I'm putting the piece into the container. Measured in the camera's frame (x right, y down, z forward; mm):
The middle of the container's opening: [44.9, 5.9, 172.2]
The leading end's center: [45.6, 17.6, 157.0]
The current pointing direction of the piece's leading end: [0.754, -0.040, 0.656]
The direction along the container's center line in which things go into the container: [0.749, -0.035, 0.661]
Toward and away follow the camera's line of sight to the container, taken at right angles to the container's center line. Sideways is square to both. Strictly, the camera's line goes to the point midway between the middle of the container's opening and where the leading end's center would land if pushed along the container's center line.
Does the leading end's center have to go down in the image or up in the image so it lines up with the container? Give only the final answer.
Up

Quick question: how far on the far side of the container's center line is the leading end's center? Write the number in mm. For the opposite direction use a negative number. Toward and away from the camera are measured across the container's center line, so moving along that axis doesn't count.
-9.6

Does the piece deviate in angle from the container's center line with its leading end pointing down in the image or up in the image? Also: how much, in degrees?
0°
